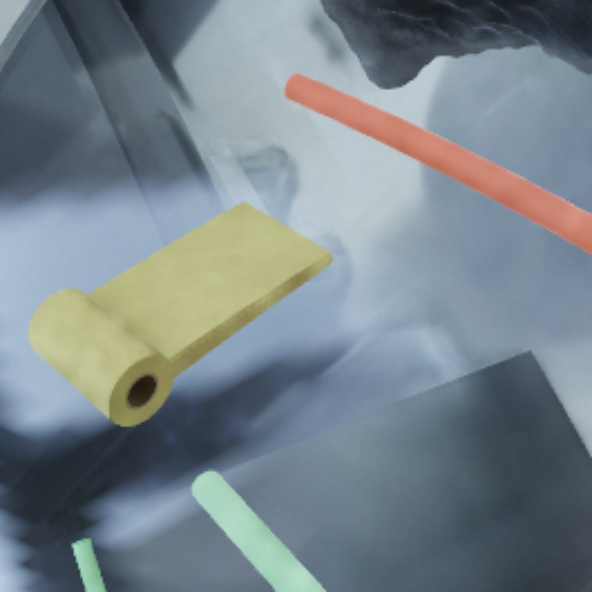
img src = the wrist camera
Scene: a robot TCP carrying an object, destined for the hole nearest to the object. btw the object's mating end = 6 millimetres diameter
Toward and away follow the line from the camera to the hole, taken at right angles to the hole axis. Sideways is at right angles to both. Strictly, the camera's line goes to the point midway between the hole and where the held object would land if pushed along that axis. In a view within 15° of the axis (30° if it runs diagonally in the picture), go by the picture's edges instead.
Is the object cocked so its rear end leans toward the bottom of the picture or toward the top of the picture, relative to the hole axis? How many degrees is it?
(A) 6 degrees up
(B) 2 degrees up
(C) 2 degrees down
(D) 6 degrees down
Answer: D
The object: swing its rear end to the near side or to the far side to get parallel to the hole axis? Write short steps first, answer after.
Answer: If it were straight, the object would be seen about 59° from end-on
It's seen about 53° from end-on
Its rear end leans 59 - 53 = 6° to the near side, so its leading end points to the far side
So: Far side
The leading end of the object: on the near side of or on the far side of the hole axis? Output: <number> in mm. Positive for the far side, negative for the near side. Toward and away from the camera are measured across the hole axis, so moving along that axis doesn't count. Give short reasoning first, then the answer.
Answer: Leading end at (205, 483), hole at (142, 391)
Gap along the axis ≈ 17.9 mm
Pushed straight in, it lands at (144, 431)
Its miss has a component of 27.8 px to the far side
Scale that way ≈ 3.18 px/mm
Offset = 27.8 / 3.18 = 8.7 mm
So: 8.7
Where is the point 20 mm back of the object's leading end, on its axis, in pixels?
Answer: (268, 555)
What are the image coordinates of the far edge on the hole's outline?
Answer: (150, 398)
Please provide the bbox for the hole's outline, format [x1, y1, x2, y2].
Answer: [127, 376, 156, 406]
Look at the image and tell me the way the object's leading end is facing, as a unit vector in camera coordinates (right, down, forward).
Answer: [-0.62, -0.61, 0.49]
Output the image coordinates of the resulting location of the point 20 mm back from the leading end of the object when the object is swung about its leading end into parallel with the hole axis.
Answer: (282, 549)
